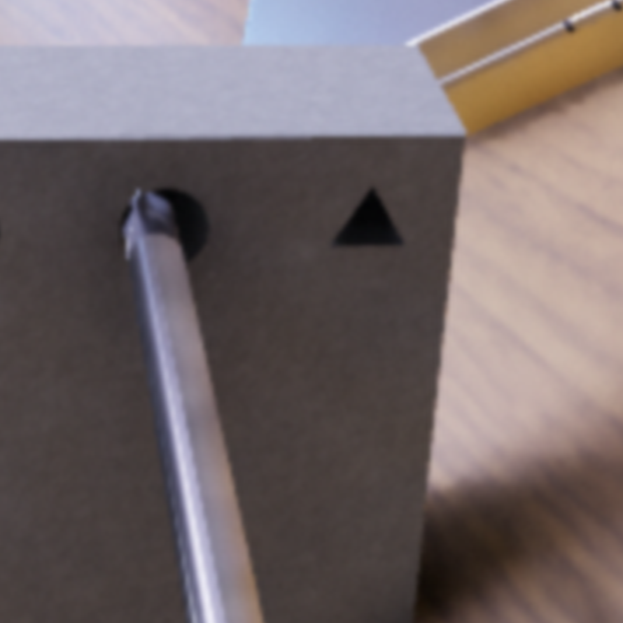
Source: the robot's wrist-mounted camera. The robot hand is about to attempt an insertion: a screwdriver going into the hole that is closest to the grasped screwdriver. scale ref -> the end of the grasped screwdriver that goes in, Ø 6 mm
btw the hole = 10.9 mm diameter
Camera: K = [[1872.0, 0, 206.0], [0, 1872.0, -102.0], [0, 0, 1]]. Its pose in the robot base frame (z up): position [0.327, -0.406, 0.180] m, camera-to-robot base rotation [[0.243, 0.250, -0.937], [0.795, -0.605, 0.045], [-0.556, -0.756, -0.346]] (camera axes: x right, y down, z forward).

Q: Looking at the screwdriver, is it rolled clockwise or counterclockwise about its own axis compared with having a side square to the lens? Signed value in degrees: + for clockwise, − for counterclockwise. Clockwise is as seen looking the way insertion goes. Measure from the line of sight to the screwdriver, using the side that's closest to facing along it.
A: 23
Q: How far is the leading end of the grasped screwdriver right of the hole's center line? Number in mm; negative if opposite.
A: -1.5
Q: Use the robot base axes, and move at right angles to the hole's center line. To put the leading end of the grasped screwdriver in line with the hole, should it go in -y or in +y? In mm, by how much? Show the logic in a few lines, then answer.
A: Move right ≈ 1.5 mm, along [0.13, 0.90, -0.41]
Move away from the camera ≈ 7.7 mm, along [-0.06, -0.41, -0.91]
y: 1.5 × 0.9 + 7.7 × -0.41 = -1.8 mm
=> -y, 1.8 mm
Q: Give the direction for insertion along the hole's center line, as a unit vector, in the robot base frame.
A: [-0.99, 0.14, 0.00]
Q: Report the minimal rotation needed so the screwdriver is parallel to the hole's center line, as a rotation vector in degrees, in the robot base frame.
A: [0, 1, 0]
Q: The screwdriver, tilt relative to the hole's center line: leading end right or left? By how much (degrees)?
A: 0 degrees
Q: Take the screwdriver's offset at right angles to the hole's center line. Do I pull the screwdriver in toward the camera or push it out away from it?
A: Push it out away from the camera, 7.7 mm.
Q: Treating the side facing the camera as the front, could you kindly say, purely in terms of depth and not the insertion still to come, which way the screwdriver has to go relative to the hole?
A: Toward the back
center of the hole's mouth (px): (163, 229)
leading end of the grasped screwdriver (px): (143, 196)
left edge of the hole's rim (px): (118, 239)
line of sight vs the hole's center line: 30 degrees
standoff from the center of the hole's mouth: 5.0 mm
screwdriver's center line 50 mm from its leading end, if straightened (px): (196, 462)
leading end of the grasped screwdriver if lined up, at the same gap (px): (168, 251)
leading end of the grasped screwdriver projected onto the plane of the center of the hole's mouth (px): (139, 176)
